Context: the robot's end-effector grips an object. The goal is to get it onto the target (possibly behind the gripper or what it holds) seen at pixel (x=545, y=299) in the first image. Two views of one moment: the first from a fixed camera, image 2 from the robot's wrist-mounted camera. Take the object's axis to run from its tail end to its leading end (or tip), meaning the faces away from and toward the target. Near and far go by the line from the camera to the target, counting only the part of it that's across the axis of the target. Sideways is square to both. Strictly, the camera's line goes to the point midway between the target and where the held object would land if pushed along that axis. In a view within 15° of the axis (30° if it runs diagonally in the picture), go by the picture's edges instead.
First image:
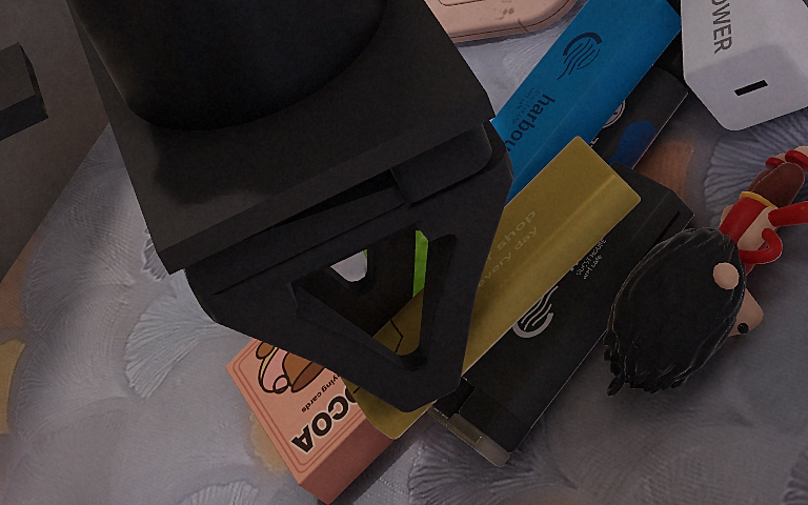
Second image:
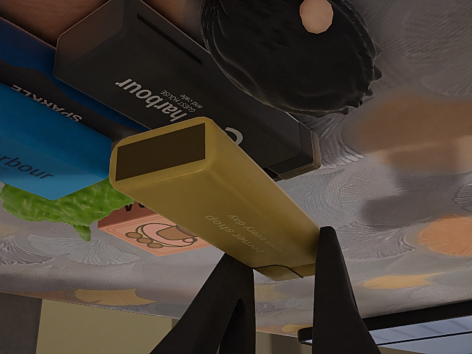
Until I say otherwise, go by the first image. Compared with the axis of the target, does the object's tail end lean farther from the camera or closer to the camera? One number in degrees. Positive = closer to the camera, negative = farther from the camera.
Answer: -1

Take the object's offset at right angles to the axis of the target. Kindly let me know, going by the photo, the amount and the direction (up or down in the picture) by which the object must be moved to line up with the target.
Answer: Up, 7.4 mm

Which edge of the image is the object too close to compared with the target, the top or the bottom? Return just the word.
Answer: bottom

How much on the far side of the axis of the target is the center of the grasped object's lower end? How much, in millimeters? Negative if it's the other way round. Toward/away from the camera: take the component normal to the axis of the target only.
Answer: -6.5

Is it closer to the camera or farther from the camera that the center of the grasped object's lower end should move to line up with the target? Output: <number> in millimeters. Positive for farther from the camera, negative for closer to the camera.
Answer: +6.5

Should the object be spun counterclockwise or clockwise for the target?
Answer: Counterclockwise

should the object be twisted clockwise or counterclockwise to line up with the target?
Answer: counterclockwise
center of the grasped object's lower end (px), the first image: (500, 299)
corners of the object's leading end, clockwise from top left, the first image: (363, 391), (600, 157), (645, 202), (398, 444)
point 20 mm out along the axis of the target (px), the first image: (502, 259)
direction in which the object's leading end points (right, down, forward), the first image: [0.59, 0.49, 0.65]
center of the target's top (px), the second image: (207, 130)
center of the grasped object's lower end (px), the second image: (246, 196)
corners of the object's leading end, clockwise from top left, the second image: (113, 137), (209, 110), (333, 235), (268, 246)
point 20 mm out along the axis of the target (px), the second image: (209, 201)
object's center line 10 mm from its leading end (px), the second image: (248, 234)
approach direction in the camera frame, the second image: [-0.04, -0.90, 0.44]
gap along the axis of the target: 17.8 mm
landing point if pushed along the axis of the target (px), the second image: (243, 135)
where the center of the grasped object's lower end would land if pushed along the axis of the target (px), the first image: (539, 334)
